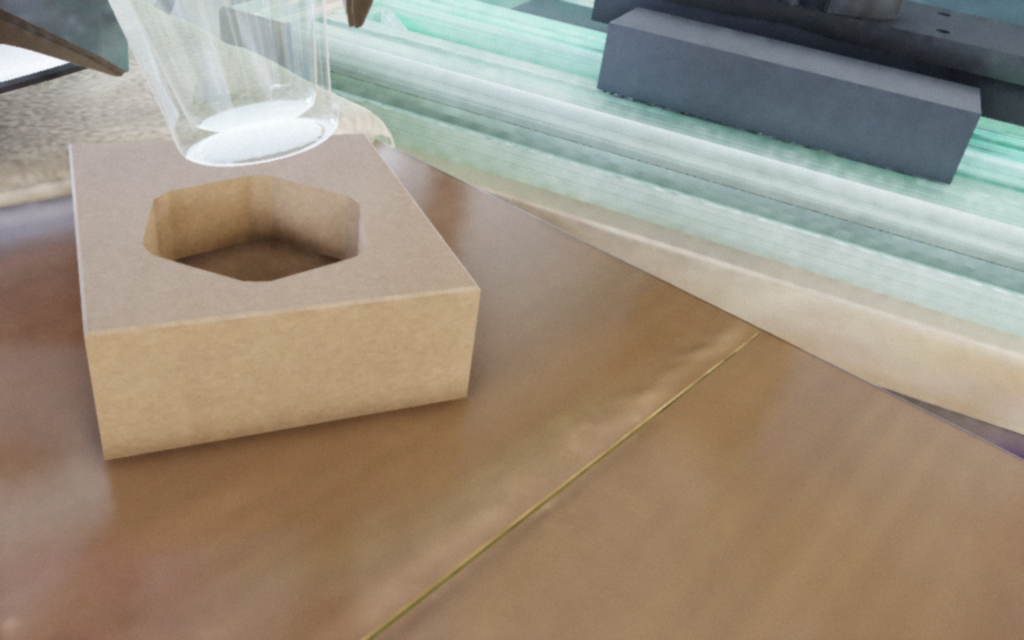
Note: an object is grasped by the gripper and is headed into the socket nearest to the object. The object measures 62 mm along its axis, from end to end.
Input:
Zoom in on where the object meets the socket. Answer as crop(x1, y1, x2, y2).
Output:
crop(100, 0, 500, 400)
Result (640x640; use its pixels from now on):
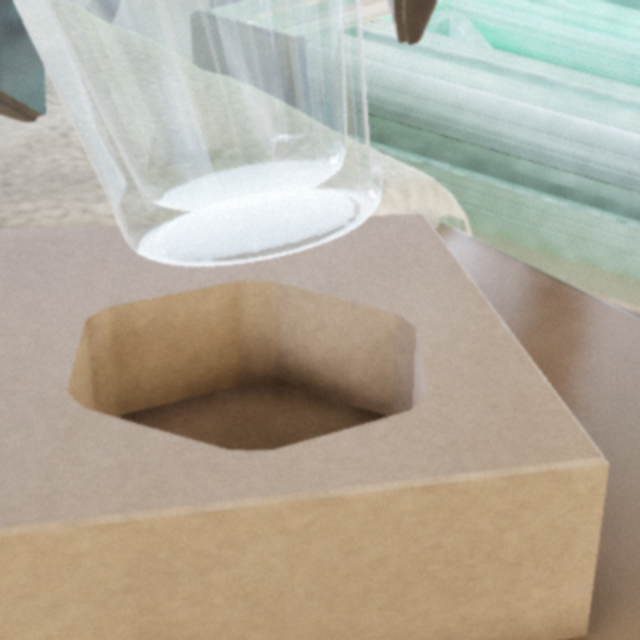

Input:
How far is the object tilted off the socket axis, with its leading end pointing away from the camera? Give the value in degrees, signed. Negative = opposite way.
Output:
-5

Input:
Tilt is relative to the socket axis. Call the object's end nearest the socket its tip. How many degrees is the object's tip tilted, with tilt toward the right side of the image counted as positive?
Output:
12°

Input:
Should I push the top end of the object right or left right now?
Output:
Right

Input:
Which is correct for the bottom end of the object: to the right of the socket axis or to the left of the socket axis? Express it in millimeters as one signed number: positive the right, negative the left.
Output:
1

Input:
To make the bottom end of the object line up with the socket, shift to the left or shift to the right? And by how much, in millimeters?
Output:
Left, 1 mm

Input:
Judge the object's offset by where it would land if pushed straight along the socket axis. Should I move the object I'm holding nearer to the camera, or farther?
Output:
I should move it nearer.

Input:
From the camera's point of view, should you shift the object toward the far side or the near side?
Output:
The near side

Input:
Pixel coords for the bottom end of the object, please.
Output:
x=259, y=224

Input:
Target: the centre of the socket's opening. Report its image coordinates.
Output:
x=254, y=356

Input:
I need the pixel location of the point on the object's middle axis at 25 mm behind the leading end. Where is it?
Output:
x=212, y=44

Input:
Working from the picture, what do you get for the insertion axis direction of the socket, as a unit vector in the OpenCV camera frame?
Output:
[-0.13, 0.83, 0.54]

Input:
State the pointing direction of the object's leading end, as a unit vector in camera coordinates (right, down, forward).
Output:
[0.10, 0.86, 0.51]

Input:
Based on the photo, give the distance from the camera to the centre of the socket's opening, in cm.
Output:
18.3 cm

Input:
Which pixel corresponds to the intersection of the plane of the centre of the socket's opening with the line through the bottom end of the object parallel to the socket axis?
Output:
x=259, y=258
